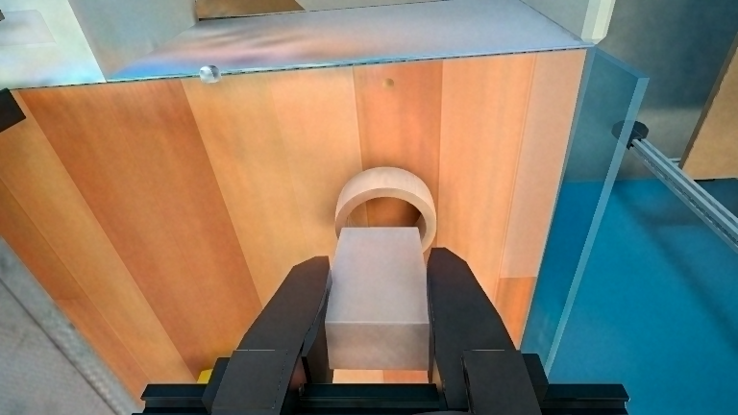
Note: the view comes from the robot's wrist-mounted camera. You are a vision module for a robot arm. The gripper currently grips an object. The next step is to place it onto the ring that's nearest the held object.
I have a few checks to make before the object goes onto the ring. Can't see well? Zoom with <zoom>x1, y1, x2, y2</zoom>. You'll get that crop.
<zoom>220, 75, 560, 415</zoom>
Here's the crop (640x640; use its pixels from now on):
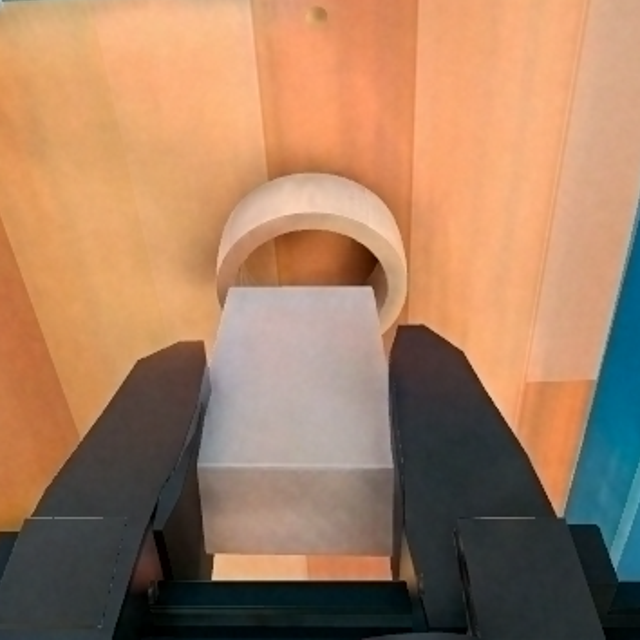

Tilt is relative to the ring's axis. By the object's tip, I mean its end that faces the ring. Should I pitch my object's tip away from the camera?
No.

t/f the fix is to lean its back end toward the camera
false

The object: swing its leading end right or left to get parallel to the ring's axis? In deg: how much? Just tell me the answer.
1 deg left

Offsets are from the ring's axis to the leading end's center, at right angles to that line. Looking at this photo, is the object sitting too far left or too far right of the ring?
It's sitting too far left.

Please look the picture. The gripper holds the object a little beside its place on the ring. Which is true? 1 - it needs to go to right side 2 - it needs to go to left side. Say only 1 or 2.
1

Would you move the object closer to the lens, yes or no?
Yes

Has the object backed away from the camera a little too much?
Yes

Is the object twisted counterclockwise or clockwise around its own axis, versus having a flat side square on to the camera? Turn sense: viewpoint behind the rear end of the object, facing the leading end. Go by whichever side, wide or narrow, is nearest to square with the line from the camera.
counterclockwise
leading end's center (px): (301, 352)
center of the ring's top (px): (311, 292)
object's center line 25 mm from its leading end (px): (299, 423)
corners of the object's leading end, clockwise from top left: (228, 285), (372, 285), (369, 415), (235, 414)
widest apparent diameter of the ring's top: 192 px
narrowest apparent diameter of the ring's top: 147 px
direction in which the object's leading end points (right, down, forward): [0.04, -0.36, 0.93]
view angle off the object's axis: 29 deg
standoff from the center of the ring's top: 11 mm
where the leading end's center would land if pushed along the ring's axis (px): (301, 316)
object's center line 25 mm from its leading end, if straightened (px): (301, 453)
